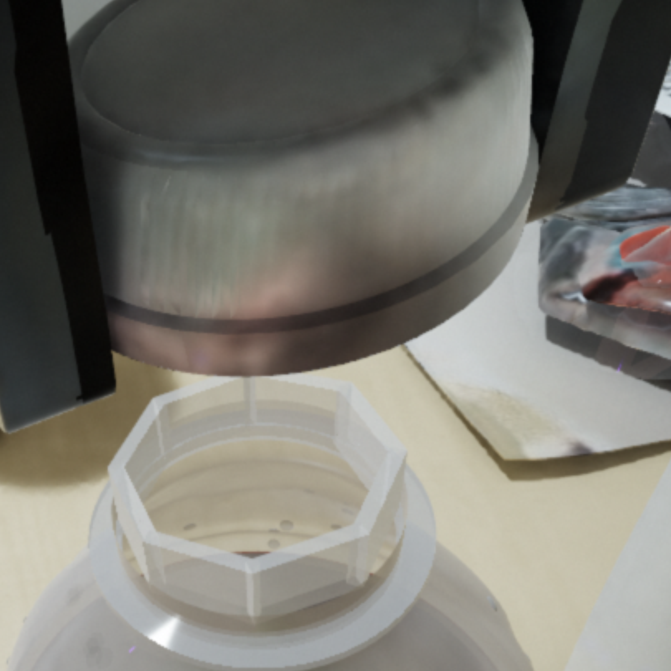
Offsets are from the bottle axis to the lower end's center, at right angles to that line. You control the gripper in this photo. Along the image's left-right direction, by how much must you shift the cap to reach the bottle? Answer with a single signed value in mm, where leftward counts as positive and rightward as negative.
+1 mm
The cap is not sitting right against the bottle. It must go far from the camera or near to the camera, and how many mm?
Far from the camera, by 2 mm.
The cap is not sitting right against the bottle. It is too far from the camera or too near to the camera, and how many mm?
Too near to the camera, by 2 mm.
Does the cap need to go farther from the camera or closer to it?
Farther from the camera, by 2 mm.
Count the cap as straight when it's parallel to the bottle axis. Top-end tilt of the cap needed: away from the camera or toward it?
The top end needs tilting 1.8° away from the camera.
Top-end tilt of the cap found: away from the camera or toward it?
The top end is tilted 1.8° toward the camera.
